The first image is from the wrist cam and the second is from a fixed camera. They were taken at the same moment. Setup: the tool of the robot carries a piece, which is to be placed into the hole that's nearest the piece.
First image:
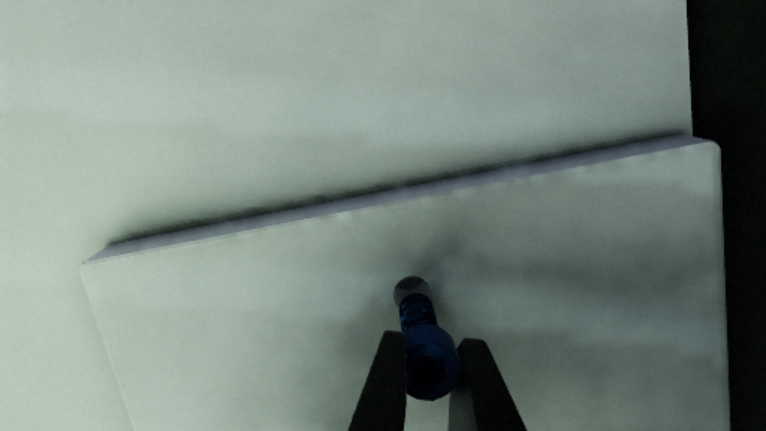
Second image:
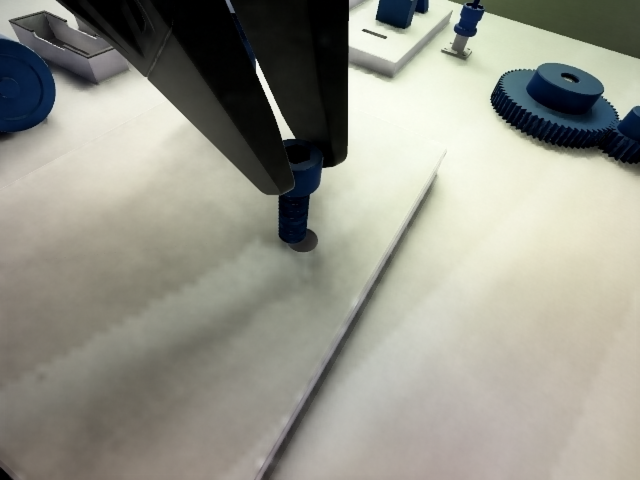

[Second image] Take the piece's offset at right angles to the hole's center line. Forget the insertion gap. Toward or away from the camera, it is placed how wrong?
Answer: Too far away from the camera

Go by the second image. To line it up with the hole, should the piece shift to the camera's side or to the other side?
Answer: the camera's side

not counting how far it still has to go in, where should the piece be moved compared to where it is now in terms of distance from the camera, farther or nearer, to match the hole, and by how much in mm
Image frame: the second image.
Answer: nearer, 1.6 mm

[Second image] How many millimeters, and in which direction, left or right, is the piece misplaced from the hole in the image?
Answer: 3.0 mm, left
